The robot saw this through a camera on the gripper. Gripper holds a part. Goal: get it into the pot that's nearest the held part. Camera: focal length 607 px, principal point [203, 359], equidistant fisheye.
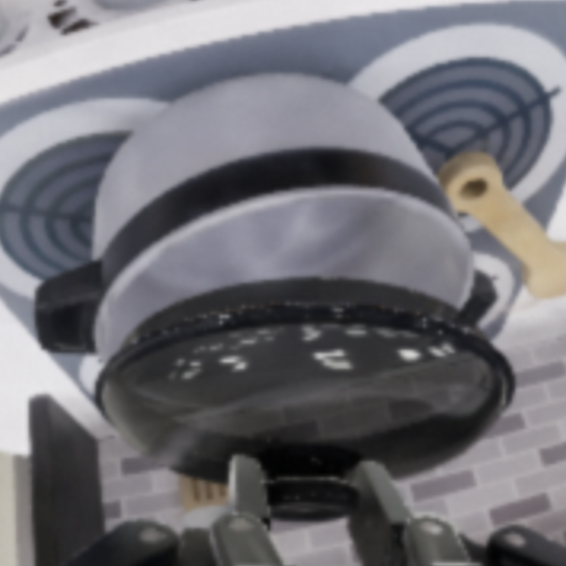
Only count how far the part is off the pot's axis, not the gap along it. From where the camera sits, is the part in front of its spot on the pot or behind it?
in front
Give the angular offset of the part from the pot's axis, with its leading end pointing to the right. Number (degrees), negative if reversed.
11
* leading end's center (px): [304, 381]
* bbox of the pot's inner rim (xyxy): [106, 200, 466, 407]
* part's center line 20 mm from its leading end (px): [305, 446]
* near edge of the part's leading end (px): [279, 277]
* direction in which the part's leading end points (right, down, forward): [0.05, -0.90, 0.44]
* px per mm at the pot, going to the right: 3.1
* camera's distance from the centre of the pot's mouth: 19.4 cm
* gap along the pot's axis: 21.9 mm
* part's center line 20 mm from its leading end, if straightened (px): [319, 444]
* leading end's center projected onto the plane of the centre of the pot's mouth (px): [289, 318]
